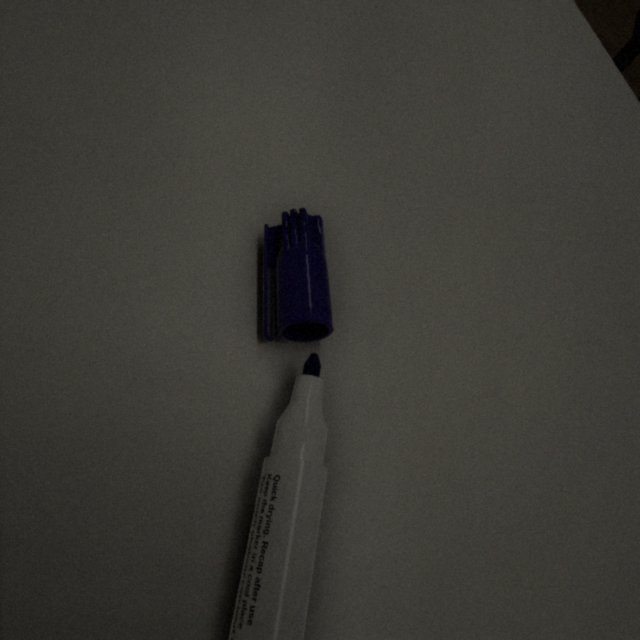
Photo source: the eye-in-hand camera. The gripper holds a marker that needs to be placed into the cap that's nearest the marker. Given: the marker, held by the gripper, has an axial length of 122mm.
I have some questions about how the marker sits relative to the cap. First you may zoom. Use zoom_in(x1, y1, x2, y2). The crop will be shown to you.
zoom_in(220, 260, 410, 450)
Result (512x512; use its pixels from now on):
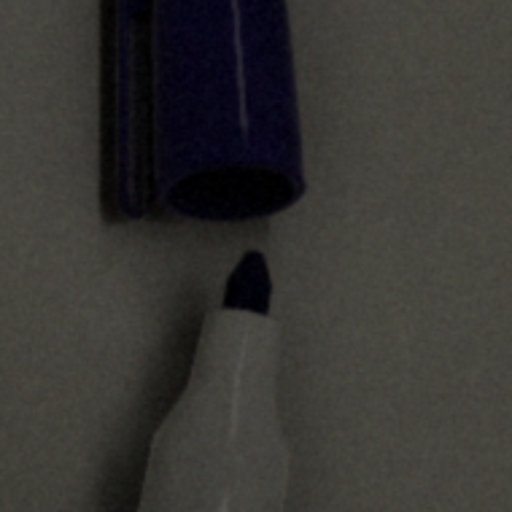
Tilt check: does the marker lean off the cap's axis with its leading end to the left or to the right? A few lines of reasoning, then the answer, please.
Leading end at (255, 250)
20 mm back along its center line: (220, 453)
If it were straight, that would be at (269, 456)
The difference has a component of 47.9 px to the left
At about 11.09 px/mm, that's 47.9 / 11.09 = 4.3 mm
Its back end leans asin(4.3 / 20) = 12° that way, so its leading end points to the right
=> right
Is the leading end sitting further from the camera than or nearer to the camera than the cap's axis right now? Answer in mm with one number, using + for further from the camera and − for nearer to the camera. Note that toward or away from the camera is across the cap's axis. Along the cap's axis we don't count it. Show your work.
Leading end at (255, 250), cap at (231, 194)
Gap along the axis ≈ 8.6 mm
Pushed straight in, it lands at (249, 170)
Its miss has a component of 22.2 px nearer to the camera
Scale that way ≈ 4.07 px/mm
Offset = 22.2 / 4.07 = 5.5 mm
=> -5.5
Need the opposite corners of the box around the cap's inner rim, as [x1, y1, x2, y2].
[167, 166, 294, 219]
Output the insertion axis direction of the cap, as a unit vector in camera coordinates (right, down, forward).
[-0.07, -0.90, 0.43]
